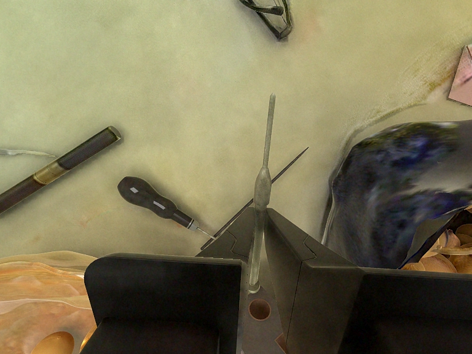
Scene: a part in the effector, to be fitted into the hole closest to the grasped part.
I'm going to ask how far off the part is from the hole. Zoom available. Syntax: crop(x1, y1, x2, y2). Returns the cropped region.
crop(190, 220, 310, 340)
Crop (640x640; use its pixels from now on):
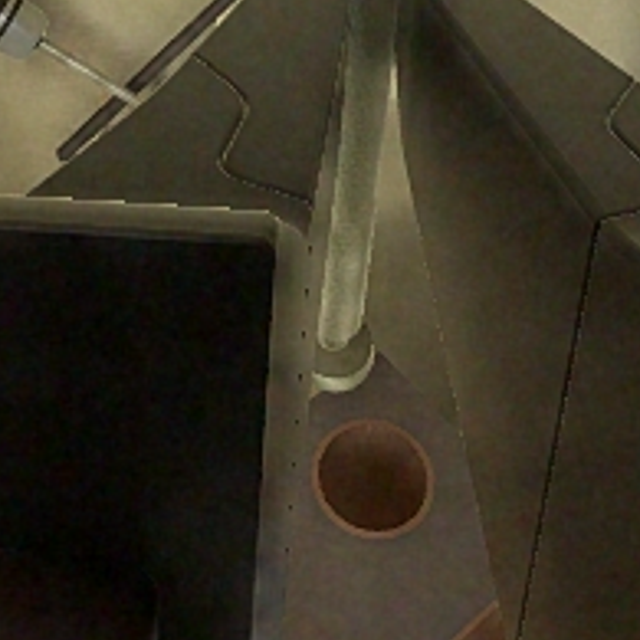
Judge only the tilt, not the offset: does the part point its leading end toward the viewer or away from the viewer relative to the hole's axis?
Away
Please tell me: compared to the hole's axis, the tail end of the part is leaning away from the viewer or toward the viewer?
Toward
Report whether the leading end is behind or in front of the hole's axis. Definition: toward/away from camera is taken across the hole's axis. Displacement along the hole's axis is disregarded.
Behind
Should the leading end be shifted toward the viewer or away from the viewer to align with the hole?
Toward
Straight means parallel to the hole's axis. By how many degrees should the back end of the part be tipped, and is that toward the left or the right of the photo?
4.6°, toward the left.
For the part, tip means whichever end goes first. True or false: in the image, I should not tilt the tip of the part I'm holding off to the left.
True
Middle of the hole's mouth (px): (372, 475)
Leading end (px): (330, 359)
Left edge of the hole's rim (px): (317, 471)
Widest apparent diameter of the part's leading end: 82 px
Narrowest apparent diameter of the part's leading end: 74 px
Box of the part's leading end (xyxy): [290, 322, 369, 399]
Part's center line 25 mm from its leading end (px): (345, 223)
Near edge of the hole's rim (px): (373, 531)
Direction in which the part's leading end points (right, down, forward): [-0.03, 0.90, 0.44]
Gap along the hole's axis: 17.3 mm
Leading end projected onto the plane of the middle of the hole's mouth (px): (331, 457)
